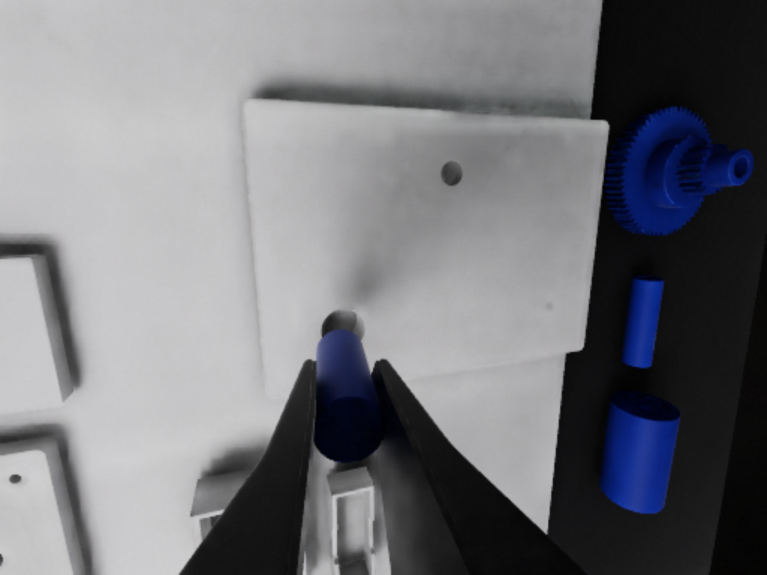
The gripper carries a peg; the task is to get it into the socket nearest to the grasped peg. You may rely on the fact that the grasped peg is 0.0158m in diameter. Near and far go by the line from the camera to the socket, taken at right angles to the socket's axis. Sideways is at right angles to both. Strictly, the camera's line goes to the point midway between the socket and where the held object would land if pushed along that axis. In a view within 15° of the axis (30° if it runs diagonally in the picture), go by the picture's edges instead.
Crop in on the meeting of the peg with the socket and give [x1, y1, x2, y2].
[240, 260, 460, 480]
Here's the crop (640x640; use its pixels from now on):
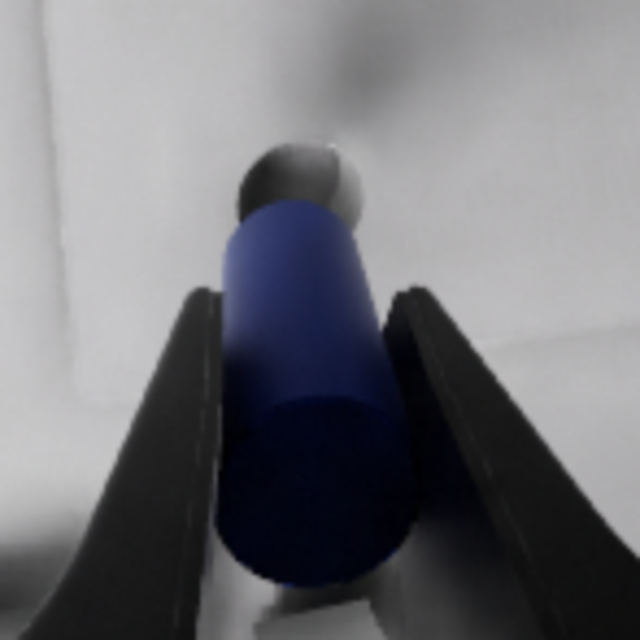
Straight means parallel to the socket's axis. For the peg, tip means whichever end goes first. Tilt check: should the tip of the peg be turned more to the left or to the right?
left
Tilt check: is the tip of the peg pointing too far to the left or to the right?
right
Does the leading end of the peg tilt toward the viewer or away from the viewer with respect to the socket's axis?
Away
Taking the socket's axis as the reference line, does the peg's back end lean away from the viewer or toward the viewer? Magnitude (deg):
Toward, 5.8°
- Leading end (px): [291, 264]
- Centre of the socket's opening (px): [302, 202]
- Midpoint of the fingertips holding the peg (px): [298, 310]
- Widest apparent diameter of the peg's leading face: 138 px
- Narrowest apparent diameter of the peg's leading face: 128 px
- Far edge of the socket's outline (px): [332, 252]
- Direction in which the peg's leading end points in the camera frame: [-0.15, -0.19, 0.97]
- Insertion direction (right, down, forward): [-0.31, -0.21, 0.93]
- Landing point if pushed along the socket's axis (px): [261, 210]
